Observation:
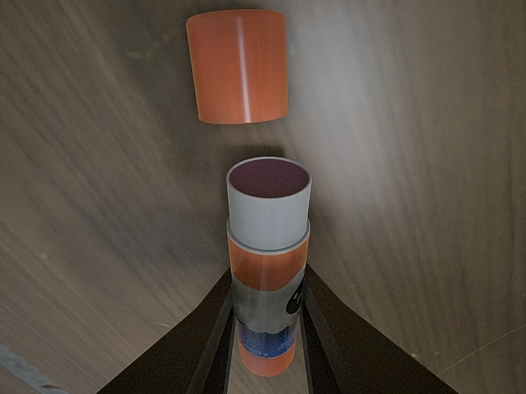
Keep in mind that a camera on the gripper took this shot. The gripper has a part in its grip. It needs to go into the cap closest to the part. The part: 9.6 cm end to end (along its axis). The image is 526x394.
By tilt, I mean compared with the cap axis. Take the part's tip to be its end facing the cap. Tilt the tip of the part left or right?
Left
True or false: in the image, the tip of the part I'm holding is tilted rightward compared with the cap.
True
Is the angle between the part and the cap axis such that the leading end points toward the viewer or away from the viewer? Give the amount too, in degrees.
toward, 8 degrees
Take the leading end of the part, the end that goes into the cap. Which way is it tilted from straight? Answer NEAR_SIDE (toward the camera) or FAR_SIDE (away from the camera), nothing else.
NEAR_SIDE
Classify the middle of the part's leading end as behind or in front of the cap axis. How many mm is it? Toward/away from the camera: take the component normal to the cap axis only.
in front, 15 mm
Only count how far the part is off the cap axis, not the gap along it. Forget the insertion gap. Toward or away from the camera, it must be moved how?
Away from the camera
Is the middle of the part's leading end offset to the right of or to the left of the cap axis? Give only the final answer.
right
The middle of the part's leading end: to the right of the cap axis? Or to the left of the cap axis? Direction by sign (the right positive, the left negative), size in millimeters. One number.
6
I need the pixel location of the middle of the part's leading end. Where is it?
[268, 174]
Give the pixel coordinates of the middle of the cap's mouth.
[243, 114]
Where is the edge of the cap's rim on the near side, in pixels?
[242, 123]
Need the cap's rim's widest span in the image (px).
83 px
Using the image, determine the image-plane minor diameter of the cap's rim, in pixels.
14 px
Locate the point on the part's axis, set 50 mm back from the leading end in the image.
[267, 286]
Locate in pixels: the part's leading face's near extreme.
[271, 199]
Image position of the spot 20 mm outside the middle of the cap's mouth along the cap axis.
[248, 174]
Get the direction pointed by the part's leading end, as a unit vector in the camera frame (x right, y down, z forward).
[0.00, -0.82, -0.57]
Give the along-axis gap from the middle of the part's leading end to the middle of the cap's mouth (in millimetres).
15 mm
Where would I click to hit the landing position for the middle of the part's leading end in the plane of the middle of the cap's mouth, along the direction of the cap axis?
[266, 123]
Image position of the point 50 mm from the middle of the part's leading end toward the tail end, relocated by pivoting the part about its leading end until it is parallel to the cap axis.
[274, 300]
